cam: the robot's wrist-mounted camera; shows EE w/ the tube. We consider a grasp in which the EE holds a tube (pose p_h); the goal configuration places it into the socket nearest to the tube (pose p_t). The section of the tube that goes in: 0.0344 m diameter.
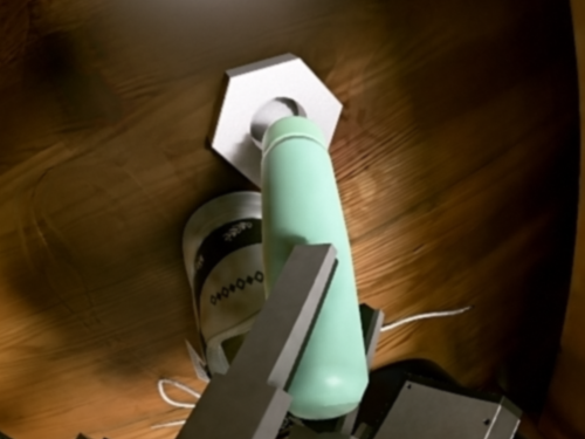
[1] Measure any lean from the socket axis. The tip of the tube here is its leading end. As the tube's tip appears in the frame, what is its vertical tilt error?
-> Tip tilted up
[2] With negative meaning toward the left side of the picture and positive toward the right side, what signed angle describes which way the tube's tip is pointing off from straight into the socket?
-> +14°
